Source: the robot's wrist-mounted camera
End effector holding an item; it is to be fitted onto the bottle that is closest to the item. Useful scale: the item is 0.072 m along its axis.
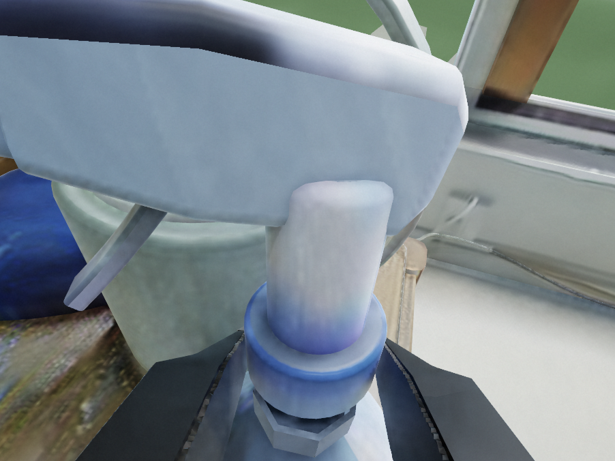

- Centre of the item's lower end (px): (312,354)
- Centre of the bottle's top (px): (308,383)
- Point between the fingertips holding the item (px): (312,334)
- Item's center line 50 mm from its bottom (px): (331,173)
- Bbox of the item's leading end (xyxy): [247, 307, 375, 418]
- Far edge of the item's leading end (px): (320,307)
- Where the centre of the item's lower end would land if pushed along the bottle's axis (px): (310,362)
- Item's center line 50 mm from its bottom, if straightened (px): (340,189)

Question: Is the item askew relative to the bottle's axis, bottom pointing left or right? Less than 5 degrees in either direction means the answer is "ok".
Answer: ok

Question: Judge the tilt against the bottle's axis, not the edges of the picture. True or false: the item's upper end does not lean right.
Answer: true

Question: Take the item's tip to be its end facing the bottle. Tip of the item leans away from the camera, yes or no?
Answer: No

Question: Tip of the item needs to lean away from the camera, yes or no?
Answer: Yes

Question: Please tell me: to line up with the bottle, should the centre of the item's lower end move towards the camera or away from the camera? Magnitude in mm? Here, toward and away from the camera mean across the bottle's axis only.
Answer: Towards, 5.5 mm
